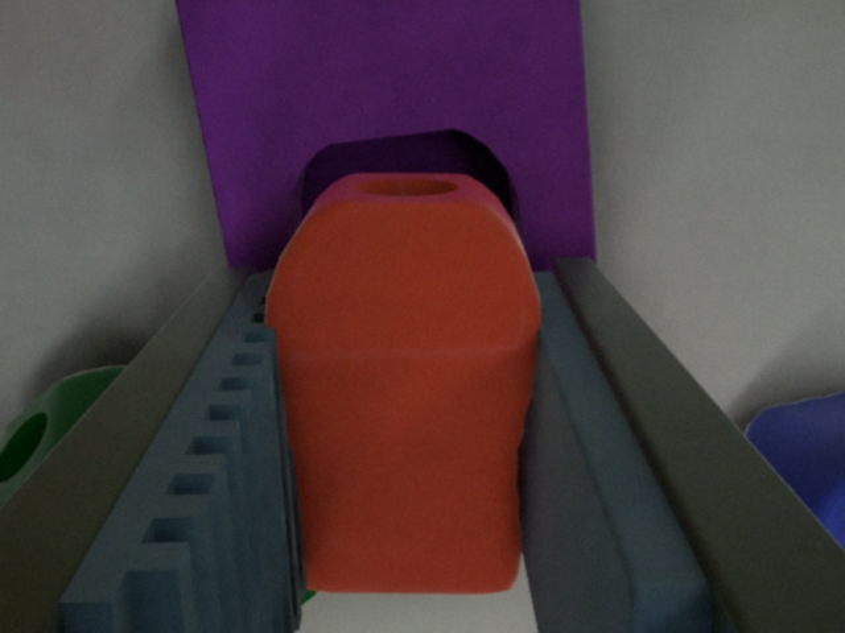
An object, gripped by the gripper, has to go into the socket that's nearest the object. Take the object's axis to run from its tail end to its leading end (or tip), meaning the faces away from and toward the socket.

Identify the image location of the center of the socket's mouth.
[417, 329]
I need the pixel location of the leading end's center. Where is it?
[408, 366]
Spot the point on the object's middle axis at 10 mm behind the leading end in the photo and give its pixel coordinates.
[405, 410]
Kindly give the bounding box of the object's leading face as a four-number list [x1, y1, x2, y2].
[297, 172, 519, 538]
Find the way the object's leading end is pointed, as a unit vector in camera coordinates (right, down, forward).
[0.01, -0.30, 0.95]
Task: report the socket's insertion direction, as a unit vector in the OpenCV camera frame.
[0.00, -0.33, 0.94]
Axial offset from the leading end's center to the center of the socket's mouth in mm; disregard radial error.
5.2 mm
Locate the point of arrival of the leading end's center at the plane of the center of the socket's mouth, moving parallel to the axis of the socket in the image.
[409, 345]
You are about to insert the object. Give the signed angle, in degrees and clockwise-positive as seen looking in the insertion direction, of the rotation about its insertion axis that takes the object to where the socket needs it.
-7°
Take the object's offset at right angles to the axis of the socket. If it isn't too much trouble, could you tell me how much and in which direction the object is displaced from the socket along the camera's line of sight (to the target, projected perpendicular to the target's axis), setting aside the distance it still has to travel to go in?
1.6 mm away from the camera
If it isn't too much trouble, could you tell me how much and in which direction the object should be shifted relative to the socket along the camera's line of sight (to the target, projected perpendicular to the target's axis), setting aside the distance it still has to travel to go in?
1.6 mm toward the camera
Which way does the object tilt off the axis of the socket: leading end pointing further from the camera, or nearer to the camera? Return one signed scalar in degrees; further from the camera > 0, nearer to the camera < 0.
2
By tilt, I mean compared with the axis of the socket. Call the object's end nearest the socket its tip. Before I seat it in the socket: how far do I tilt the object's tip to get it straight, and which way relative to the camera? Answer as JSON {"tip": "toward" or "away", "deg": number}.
{"tip": "toward", "deg": 2}
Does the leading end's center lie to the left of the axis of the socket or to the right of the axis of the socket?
Left
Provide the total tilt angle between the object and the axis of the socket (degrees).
2
